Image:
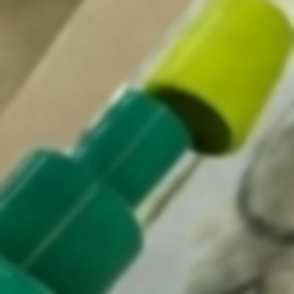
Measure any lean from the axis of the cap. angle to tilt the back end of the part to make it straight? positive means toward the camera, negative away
+10°
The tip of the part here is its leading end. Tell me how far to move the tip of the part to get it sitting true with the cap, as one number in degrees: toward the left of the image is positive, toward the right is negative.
7°
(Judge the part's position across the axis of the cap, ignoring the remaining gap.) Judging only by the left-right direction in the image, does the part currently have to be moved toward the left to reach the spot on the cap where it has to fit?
No
